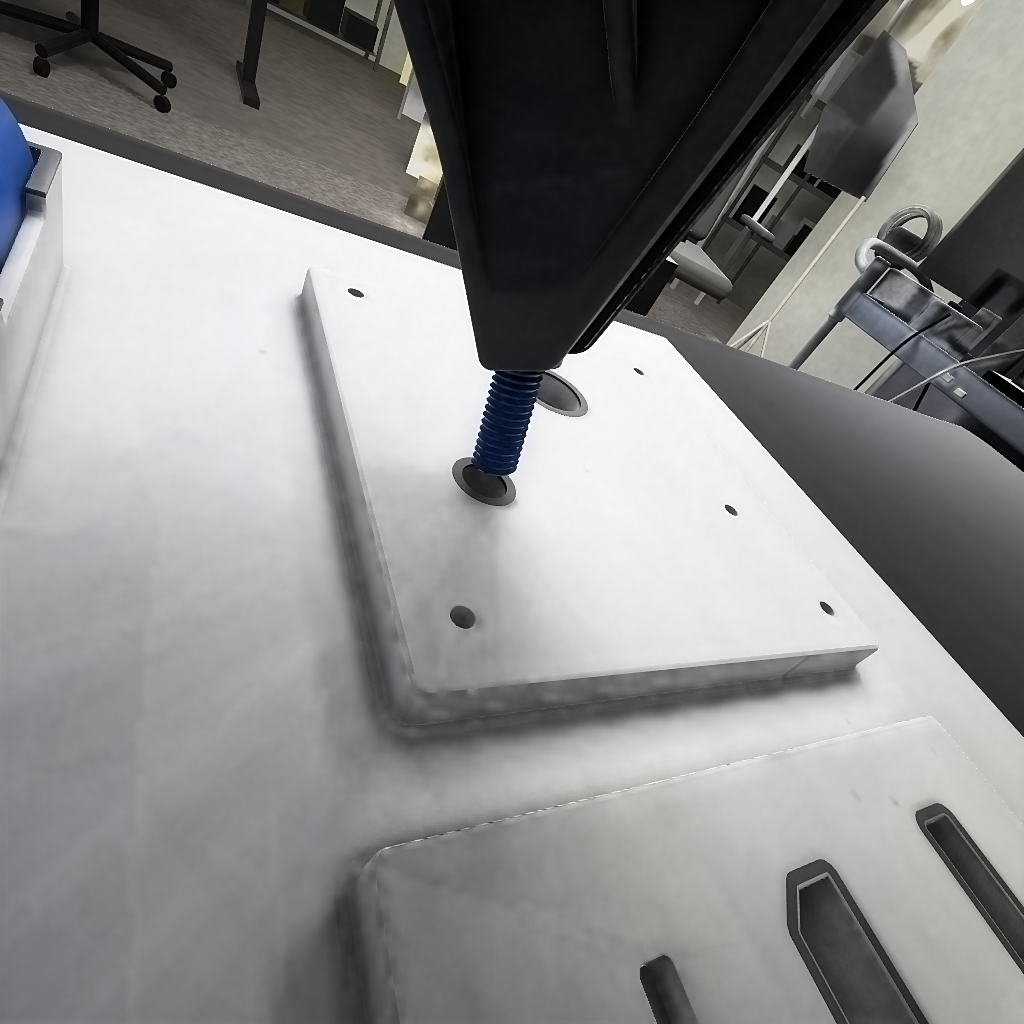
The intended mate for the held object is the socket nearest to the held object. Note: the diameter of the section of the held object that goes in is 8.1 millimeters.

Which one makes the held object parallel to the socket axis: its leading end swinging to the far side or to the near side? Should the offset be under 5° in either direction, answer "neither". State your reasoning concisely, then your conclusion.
Leading end at (493, 466)
10 mm back along its center line: (507, 414)
If it were straight, that would be at (518, 422)
The difference has a component of 3.3 px to the far side
At about 2.81 px/mm, that's 3.3 / 2.81 = 1.2 mm
Its upper end leans asin(1.2 / 10) = 7° that way, so its leading end points to the near side
=> far side

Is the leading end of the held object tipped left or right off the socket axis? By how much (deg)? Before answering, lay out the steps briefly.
Leading end at (493, 466)
10 mm back along its center line: (507, 414)
If it were straight, that would be at (518, 422)
The difference has a component of 13.5 px left
At about 5.97 px/mm, that's 13.5 / 5.97 = 2.3 mm
Its upper end leans asin(2.3 / 10) = 13° that way, so its leading end points right
=> right, 13°
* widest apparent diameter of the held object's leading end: 46 px
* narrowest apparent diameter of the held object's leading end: 20 px
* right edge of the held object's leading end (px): (515, 473)
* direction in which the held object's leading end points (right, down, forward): [-0.25, 0.84, 0.48]
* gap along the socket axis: 3.4 mm
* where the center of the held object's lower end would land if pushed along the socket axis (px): (485, 479)
